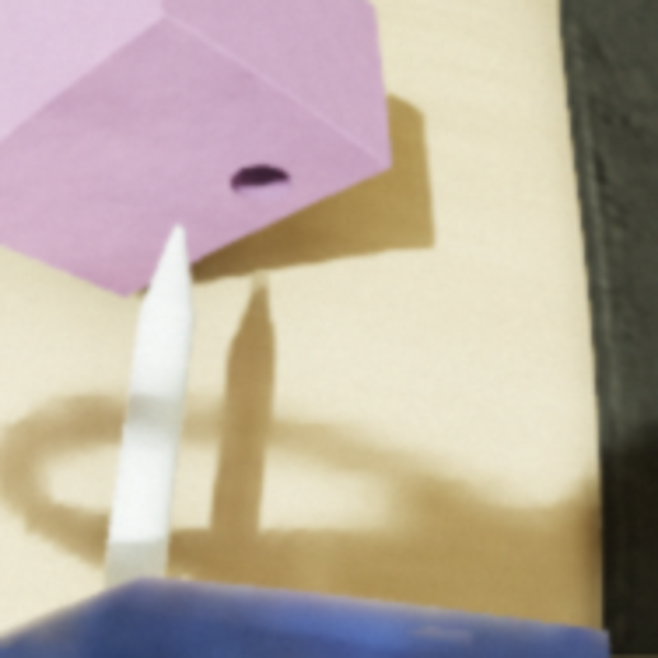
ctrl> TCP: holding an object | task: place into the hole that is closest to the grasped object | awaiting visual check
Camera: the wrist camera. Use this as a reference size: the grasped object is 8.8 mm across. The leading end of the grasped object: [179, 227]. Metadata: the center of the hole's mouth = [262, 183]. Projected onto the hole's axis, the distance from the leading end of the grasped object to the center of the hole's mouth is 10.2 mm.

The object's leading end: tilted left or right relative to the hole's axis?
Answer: right
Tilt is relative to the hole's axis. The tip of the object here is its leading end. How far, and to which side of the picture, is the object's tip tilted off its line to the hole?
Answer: 4.5° to the right
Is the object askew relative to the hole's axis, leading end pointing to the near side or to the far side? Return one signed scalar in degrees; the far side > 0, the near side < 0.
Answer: -0.7
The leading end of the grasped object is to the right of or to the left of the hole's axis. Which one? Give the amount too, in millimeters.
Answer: left, 14 mm
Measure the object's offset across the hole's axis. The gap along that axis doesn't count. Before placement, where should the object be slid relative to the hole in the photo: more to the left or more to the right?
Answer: It should be slid more to the right.
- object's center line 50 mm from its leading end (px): [142, 506]
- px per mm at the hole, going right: 6.0
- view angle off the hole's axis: 53.5 degrees
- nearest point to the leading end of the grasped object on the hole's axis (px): [262, 231]
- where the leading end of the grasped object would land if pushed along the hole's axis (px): [180, 179]
